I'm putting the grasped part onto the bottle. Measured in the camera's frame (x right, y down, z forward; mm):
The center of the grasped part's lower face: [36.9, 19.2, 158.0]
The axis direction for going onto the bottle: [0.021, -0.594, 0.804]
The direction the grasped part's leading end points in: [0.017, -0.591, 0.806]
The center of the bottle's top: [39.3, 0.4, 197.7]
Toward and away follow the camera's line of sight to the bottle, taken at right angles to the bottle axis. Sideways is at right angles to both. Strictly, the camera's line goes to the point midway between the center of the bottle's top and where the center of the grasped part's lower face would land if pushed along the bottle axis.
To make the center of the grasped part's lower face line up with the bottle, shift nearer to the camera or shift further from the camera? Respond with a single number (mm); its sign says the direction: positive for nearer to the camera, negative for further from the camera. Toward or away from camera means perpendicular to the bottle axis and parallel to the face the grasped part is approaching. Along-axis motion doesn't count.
-8.6
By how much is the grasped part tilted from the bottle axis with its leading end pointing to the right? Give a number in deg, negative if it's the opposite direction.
0
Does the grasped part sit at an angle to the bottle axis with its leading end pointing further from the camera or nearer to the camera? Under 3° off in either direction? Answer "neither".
neither
